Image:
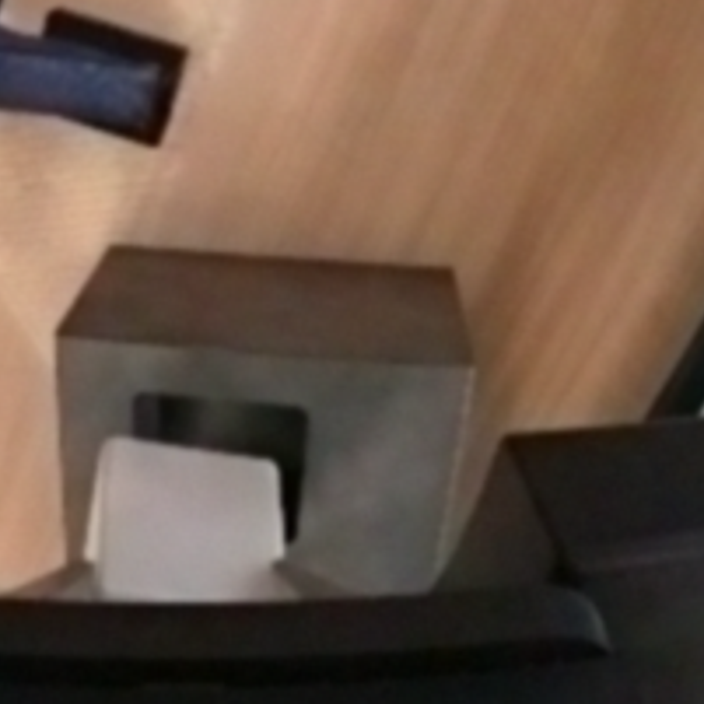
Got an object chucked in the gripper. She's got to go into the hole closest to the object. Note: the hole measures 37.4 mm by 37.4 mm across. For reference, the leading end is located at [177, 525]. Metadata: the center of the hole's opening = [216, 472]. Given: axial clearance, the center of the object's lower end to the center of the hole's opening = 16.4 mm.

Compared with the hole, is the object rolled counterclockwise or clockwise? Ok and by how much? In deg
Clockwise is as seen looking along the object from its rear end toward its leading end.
clockwise, 8°
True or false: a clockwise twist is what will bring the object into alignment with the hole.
False
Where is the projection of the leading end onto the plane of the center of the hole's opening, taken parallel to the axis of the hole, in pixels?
[190, 480]
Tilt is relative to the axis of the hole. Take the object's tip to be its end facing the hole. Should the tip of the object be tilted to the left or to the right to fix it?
The tip should be tilted to the right.
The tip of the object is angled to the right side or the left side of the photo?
It is angled to the left side.
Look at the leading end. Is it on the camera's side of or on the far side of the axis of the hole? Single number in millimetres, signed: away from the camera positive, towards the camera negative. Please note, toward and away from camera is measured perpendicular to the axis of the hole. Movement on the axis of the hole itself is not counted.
+4.0
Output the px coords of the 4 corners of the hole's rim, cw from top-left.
[131, 390], [309, 406], [296, 545], [133, 528]
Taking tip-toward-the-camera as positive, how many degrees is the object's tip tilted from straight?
-14 degrees
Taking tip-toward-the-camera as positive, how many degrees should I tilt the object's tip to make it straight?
14 degrees
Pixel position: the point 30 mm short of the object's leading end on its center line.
[176, 596]
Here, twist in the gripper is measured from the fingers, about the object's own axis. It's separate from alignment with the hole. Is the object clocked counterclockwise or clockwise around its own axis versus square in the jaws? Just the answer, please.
clockwise
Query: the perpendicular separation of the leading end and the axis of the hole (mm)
6.6 mm
